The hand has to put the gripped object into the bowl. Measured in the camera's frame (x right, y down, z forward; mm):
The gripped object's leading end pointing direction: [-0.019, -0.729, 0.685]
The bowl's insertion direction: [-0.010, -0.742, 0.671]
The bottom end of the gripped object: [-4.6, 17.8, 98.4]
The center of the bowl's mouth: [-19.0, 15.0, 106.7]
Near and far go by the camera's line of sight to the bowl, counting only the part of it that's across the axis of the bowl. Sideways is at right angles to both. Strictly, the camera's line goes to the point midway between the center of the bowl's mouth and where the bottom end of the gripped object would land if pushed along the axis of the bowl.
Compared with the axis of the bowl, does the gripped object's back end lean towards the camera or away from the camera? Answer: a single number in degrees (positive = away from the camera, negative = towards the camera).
-1
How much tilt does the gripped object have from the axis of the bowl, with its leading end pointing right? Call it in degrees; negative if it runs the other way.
0
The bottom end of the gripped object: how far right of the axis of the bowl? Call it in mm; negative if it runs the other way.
14
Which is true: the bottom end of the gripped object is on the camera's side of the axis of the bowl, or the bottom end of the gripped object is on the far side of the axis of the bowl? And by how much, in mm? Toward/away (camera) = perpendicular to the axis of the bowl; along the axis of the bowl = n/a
6 mm to the camera's side
